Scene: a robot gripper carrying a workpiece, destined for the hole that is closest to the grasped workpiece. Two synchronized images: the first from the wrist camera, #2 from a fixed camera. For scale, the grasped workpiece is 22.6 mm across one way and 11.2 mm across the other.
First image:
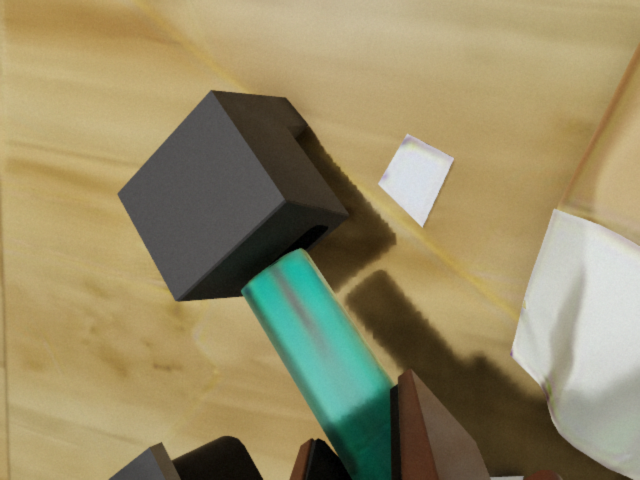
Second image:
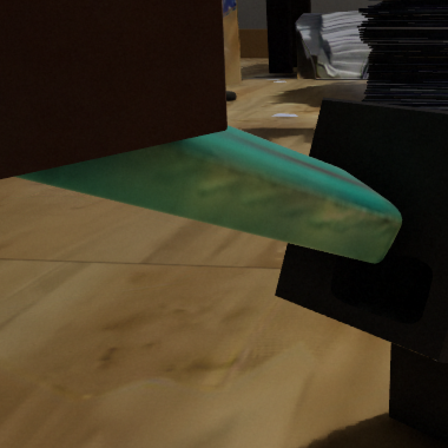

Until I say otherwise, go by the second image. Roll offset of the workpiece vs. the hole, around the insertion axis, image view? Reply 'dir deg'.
cw 17

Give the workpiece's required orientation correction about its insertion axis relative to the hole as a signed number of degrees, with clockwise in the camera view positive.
-17°

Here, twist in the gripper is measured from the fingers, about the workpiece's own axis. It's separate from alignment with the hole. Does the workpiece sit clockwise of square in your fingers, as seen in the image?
Yes

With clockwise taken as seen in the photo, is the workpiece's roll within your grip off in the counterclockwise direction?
No

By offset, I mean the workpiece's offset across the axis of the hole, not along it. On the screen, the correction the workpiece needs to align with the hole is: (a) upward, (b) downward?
(b) downward

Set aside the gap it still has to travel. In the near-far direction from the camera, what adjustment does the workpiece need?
Move it nearer the camera.

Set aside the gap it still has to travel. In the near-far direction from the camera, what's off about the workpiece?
It's too far from the camera.
